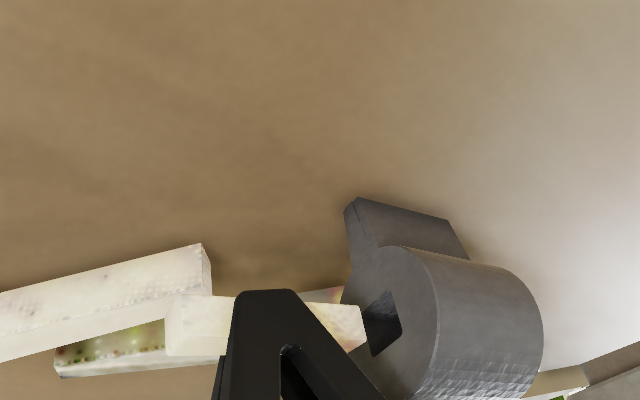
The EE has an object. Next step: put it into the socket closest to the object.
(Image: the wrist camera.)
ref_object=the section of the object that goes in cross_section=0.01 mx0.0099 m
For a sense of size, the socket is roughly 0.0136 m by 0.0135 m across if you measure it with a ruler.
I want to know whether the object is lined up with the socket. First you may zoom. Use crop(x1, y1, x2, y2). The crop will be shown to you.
crop(300, 250, 450, 400)
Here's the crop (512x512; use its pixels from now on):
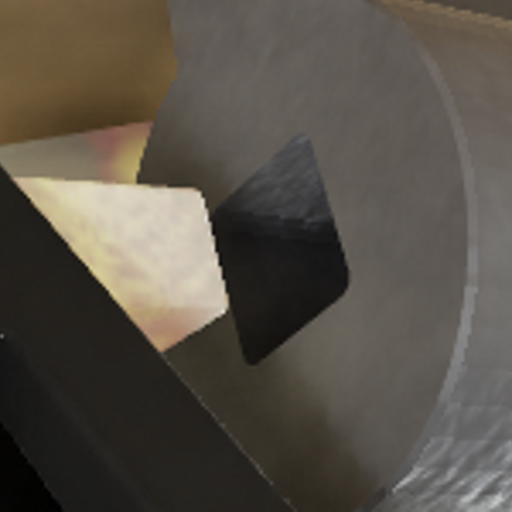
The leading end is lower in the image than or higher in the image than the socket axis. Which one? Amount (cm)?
0.23 cm lower
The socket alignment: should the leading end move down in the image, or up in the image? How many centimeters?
0.23 cm up
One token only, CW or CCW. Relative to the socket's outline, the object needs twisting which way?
CCW
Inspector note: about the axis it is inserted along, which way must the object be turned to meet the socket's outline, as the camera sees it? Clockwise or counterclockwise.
counterclockwise
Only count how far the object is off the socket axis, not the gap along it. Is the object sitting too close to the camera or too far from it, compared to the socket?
Too far
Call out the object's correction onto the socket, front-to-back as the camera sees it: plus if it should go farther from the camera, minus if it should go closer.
-1.3 mm
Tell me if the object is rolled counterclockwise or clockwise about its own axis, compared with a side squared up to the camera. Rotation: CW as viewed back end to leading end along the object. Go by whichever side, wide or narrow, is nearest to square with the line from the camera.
Counterclockwise
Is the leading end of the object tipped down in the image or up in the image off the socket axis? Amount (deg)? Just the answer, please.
4° up
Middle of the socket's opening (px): [276, 249]
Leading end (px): [189, 271]
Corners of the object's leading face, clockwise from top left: [147, 233], [205, 185], [235, 312], [173, 356]
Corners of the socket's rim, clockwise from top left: [206, 212], [306, 127], [355, 291], [246, 371]
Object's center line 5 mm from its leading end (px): [132, 269]
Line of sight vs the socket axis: 51°
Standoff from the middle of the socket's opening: 0.70 cm
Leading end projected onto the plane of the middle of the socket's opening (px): [263, 279]
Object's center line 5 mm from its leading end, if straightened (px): [134, 265]
